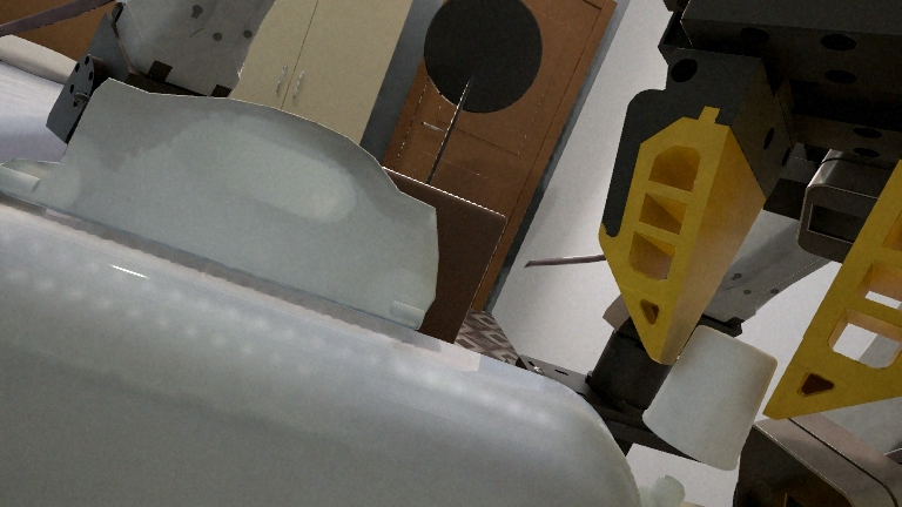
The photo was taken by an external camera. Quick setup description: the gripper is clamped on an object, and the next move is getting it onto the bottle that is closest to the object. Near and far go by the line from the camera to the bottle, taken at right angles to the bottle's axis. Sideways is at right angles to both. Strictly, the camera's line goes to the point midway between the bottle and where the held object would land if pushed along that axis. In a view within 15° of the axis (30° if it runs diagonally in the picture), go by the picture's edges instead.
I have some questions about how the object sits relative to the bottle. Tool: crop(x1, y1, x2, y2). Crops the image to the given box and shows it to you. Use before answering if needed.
crop(610, 300, 810, 500)
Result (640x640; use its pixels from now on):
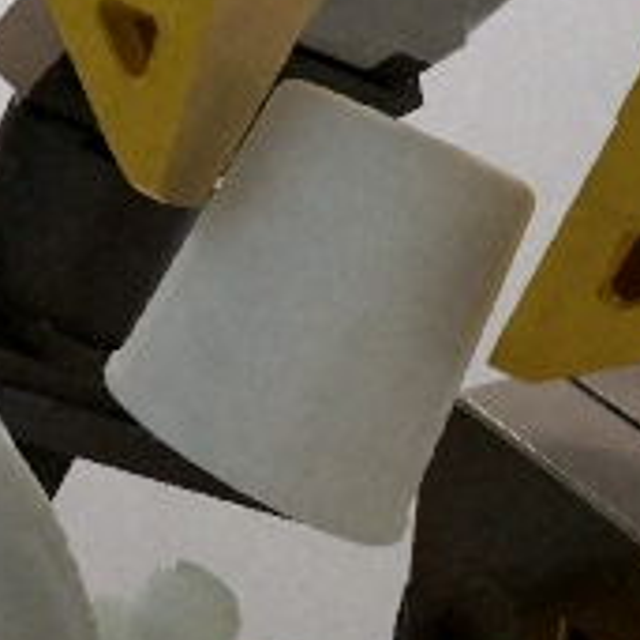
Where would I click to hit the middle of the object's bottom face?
(245, 453)
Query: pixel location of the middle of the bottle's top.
(206, 582)
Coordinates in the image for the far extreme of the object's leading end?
(261, 426)
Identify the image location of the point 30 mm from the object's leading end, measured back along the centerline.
(407, 131)
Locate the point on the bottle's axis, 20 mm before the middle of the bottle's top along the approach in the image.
(323, 366)
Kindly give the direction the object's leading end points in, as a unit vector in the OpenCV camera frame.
[-0.39, 0.91, 0.11]
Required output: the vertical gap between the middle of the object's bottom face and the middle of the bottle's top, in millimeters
8.1 mm
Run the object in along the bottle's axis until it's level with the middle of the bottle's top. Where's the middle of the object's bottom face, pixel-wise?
(200, 535)
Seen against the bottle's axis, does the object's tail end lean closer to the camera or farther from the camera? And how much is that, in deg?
Farther, 3°
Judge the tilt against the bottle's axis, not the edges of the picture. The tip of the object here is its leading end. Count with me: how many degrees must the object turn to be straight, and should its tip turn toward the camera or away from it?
3 degrees, away from the camera.
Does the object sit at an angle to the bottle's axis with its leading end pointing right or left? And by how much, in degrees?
Right, 1°
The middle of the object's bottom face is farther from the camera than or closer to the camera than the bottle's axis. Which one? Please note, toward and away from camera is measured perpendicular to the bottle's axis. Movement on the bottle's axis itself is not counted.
Farther
